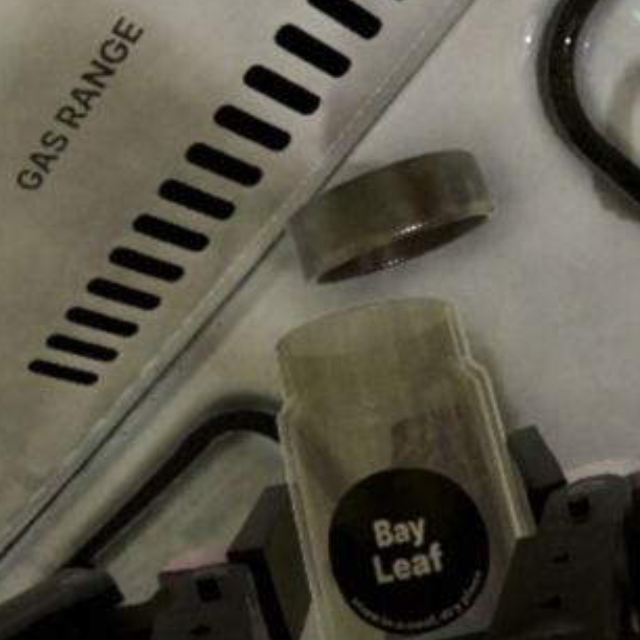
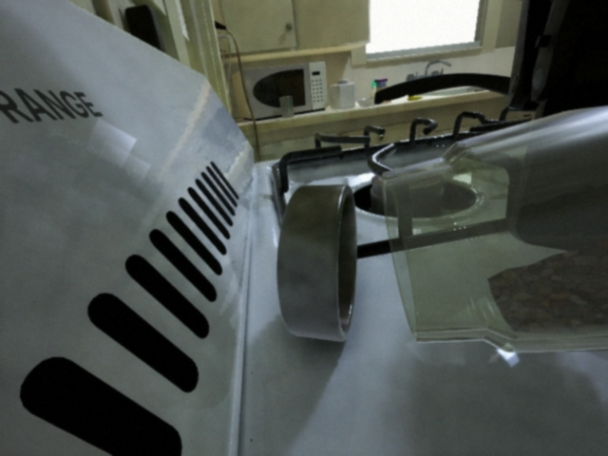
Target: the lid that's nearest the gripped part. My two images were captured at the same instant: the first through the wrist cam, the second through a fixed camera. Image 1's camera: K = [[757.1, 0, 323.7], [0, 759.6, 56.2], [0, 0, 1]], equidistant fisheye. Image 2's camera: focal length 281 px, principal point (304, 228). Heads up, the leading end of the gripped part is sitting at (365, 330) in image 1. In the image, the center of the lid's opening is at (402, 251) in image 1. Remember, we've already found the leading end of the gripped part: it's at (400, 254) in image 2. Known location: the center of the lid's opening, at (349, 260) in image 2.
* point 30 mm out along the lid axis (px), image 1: (452, 383)
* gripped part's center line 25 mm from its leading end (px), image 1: (394, 447)
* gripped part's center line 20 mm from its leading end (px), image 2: (502, 238)
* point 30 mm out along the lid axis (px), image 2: (466, 266)
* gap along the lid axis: 1.33 cm
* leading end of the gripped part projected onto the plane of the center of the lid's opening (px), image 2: (342, 251)
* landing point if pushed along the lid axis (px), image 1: (344, 270)
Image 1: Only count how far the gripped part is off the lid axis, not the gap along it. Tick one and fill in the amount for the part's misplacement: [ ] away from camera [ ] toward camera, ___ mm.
Toward camera, 3.8 mm
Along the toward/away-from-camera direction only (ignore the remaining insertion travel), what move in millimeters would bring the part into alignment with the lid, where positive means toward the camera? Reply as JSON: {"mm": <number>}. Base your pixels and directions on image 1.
{"mm": -3.8}
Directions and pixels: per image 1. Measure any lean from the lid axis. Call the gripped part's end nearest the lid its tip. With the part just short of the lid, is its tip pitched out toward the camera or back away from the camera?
Back away from the camera
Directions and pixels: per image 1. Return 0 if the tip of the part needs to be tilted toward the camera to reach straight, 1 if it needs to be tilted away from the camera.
0
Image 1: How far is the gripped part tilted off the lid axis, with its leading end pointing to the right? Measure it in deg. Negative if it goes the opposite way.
5.8
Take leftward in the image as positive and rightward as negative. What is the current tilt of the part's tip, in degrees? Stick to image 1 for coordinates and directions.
-5.8°
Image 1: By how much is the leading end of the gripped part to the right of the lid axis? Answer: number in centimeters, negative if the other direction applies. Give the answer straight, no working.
-1.28
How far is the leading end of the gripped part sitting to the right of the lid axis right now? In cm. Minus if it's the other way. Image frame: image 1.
-1.28
